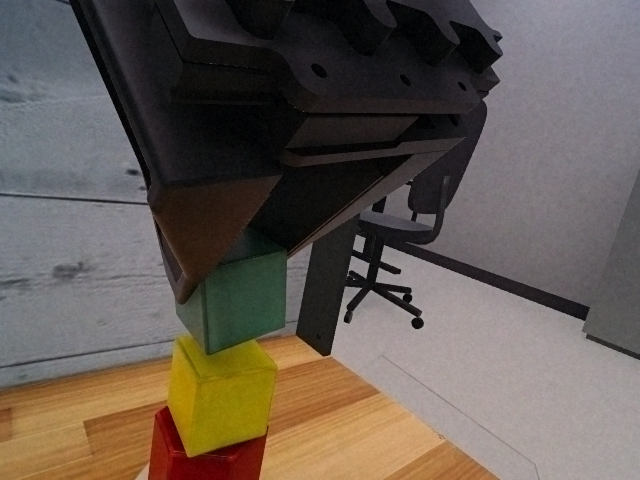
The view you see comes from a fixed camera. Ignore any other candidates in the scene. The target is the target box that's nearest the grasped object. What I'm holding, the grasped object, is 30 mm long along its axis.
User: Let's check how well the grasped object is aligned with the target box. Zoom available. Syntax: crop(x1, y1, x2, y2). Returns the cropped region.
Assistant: crop(120, 180, 330, 390)
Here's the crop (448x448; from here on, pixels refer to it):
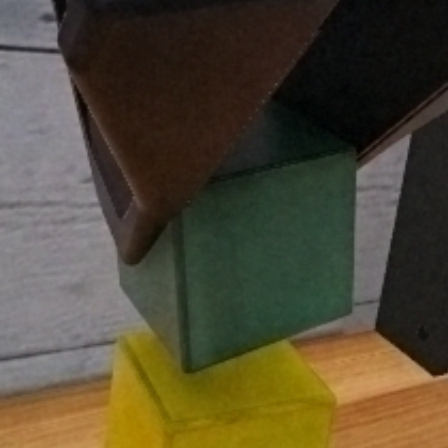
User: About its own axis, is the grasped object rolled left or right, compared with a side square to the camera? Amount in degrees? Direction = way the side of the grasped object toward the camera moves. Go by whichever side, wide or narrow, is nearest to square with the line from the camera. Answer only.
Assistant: right, 24°
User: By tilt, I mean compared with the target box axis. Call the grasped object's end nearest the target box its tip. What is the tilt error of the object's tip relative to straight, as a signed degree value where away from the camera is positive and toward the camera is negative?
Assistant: +8°
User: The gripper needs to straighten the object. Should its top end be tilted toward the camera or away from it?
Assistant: away
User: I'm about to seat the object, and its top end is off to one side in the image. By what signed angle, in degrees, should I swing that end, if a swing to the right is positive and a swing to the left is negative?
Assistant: 9°
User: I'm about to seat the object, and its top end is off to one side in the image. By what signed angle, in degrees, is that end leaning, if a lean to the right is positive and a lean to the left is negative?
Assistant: -9°
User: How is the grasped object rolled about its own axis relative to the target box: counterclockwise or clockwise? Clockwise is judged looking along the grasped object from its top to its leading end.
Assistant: counterclockwise
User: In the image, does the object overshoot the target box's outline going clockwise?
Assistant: No.
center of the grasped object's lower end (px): (235, 302)
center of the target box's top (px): (226, 362)
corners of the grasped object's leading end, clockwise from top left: (118, 288), (273, 243), (356, 316), (184, 380)
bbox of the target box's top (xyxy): [117, 315, 340, 426]
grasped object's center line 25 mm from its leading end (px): (230, 164)
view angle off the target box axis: 60°
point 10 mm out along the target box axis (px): (234, 308)
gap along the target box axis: 11 mm
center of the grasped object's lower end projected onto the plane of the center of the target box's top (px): (226, 363)
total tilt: 12°
